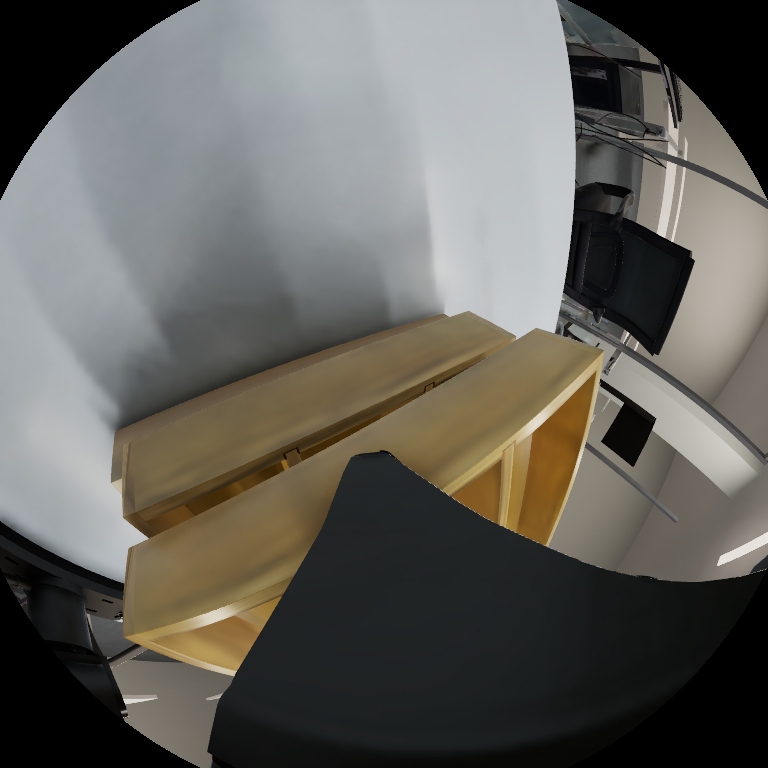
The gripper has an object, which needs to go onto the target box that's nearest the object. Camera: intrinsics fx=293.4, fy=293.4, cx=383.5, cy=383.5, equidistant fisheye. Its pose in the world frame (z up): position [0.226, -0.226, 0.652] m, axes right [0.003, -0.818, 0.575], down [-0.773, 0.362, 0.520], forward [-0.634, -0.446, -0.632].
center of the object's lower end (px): (414, 567)
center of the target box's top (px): (373, 531)
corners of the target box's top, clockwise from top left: (121, 517), (517, 335), (449, 521), (293, 617)
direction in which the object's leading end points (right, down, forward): [-0.48, -0.36, 0.80]
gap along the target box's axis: 39.9 mm
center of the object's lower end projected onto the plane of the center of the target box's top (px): (379, 524)
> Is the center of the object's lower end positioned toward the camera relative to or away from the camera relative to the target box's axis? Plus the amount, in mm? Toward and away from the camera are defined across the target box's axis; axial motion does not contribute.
Can't tell exactly from this view: somewhere between 9.0 mm toward and 1.0 mm away. A closer look or another angle would help.
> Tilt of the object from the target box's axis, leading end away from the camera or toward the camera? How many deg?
14° away
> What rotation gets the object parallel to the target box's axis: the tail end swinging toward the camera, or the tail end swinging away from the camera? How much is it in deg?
14° away
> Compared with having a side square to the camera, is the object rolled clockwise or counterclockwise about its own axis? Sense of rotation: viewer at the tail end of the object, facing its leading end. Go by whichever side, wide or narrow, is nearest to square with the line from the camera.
clockwise
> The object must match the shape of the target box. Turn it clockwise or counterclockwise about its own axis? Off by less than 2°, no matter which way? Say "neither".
clockwise
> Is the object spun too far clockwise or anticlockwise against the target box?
anticlockwise
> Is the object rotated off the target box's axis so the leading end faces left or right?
right
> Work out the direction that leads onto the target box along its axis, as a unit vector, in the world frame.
[0.00, 0.00, -1.00]
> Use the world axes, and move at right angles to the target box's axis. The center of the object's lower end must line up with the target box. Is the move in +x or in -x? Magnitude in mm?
6.3 mm -x
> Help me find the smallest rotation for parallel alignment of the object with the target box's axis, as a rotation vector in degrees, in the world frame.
[5, -13, 0]
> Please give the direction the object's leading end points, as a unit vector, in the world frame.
[-0.23, -0.09, -0.97]
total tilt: 15°
